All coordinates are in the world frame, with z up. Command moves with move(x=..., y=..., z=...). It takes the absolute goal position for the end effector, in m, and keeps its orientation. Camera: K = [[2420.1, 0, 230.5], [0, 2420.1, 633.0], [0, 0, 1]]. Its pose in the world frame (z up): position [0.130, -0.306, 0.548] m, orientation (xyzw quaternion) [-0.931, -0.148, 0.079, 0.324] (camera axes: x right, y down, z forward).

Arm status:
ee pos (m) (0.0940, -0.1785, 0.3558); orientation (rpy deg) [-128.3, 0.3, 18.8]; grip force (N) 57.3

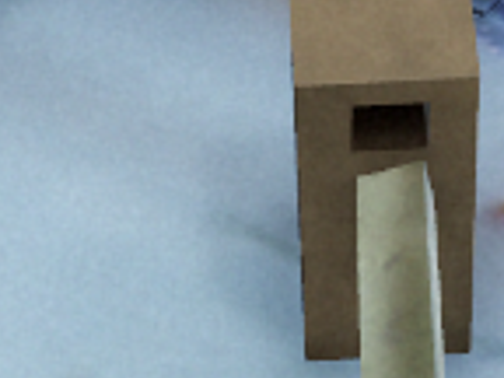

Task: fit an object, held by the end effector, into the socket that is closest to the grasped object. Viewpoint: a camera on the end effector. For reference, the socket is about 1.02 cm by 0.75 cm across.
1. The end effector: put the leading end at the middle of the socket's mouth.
move(x=0.0893, y=-0.1649, z=0.3535)
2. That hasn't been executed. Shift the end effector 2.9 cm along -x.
move(x=0.0650, y=-0.1785, z=0.3558)
